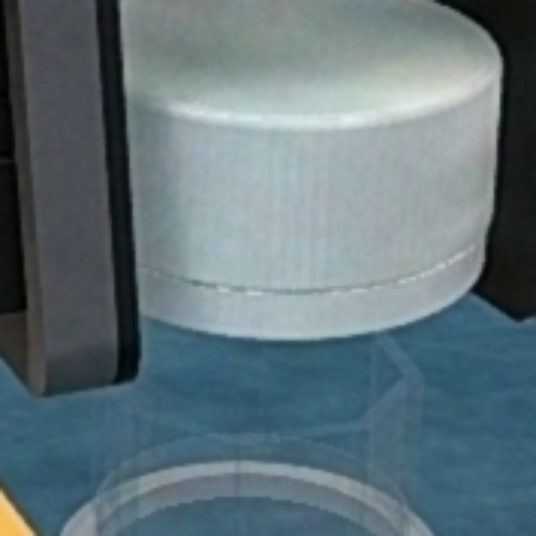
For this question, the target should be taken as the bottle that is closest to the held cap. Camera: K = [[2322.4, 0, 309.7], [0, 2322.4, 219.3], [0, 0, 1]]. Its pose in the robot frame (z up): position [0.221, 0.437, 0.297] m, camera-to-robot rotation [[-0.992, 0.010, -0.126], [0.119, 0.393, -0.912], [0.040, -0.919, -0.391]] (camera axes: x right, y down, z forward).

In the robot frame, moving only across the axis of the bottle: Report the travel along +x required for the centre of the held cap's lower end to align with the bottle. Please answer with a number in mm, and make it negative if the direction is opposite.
1

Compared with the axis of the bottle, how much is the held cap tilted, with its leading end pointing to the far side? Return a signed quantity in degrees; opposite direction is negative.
1

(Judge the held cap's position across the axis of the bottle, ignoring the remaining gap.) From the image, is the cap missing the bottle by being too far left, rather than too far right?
No

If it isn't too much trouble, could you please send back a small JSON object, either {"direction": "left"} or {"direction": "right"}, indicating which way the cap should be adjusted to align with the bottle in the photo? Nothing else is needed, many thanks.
{"direction": "left"}

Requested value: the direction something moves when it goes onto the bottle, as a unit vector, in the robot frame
[0.00, 0.00, -1.00]

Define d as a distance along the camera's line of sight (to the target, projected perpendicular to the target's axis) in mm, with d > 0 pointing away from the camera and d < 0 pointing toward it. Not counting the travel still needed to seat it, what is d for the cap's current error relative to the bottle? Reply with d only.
-3

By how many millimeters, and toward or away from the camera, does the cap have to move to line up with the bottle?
3 mm away from the camera.

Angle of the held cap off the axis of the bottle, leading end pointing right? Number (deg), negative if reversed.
1

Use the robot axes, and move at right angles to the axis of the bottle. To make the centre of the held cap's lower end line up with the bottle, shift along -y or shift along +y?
-y

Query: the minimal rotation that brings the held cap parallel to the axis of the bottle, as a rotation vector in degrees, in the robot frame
[0, -1, 0]

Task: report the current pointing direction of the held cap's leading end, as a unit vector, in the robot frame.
[-0.01, -0.01, -1.00]

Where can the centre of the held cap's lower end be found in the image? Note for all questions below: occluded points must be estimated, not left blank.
(278, 249)

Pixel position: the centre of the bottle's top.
(256, 365)

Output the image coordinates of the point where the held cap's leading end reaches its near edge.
(276, 341)

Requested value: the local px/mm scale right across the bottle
12.9

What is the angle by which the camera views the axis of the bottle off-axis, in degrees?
63°

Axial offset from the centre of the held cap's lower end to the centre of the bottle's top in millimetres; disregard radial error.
11 mm

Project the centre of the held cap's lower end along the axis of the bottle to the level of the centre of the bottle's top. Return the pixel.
(273, 381)

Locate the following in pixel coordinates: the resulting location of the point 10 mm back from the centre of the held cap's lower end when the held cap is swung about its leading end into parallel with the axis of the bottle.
(283, 124)

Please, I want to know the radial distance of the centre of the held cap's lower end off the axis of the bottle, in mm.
3 mm
